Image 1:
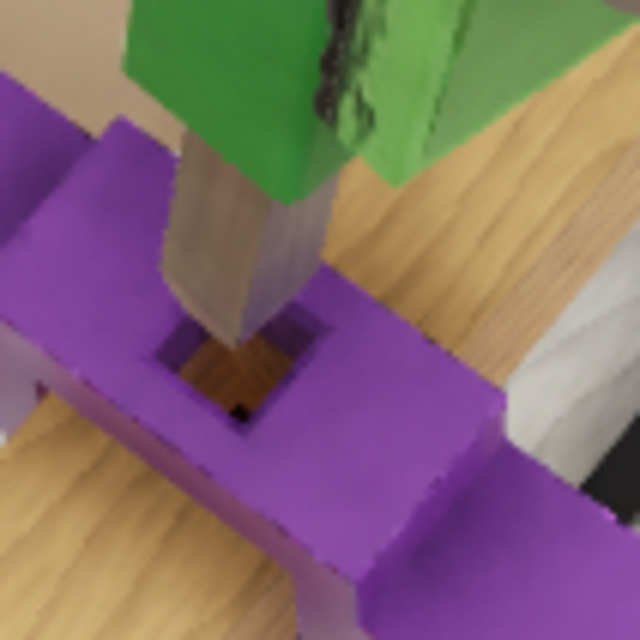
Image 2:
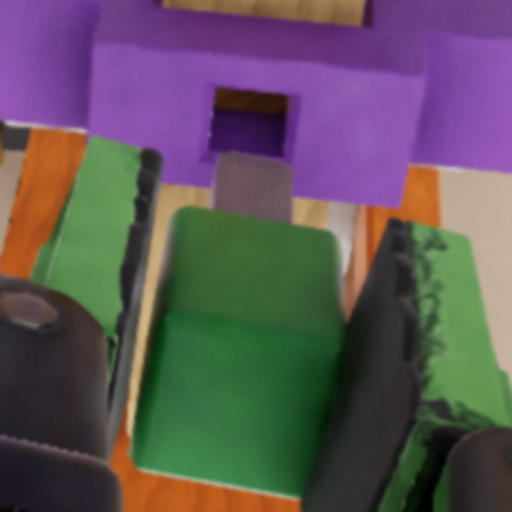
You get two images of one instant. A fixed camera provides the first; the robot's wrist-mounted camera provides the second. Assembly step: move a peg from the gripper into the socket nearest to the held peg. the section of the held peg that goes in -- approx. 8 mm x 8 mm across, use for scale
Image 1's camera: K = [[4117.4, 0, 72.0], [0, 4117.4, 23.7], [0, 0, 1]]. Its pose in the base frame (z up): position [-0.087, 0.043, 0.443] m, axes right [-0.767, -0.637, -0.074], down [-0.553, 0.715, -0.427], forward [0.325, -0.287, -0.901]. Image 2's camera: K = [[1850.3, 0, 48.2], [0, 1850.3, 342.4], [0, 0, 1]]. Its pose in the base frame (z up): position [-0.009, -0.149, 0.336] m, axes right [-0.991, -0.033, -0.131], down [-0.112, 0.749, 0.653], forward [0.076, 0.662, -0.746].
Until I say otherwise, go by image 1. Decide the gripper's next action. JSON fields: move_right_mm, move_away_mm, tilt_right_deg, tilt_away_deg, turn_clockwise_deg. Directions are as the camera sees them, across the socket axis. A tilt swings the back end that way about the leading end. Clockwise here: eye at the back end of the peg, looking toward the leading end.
{"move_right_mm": 0.0, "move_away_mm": 0.7, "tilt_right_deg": -10, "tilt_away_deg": -10, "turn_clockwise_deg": -4}
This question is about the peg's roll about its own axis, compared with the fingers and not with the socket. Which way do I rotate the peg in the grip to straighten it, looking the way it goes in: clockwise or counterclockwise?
clockwise
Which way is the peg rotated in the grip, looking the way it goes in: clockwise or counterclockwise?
counterclockwise
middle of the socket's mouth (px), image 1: (233, 342)
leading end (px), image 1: (230, 308)
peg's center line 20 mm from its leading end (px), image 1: (263, 148)
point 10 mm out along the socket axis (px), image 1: (227, 291)
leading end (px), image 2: (249, 176)
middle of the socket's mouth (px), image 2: (249, 128)
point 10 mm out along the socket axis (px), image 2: (244, 181)
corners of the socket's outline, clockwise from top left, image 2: (210, 88), (296, 97), (286, 166), (203, 158)
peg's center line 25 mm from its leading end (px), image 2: (243, 275)
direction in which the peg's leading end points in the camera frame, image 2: [0.12, -0.46, 0.88]
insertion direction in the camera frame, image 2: [0.13, -0.65, 0.75]
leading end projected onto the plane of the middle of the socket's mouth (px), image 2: (253, 131)
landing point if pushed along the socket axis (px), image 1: (234, 350)
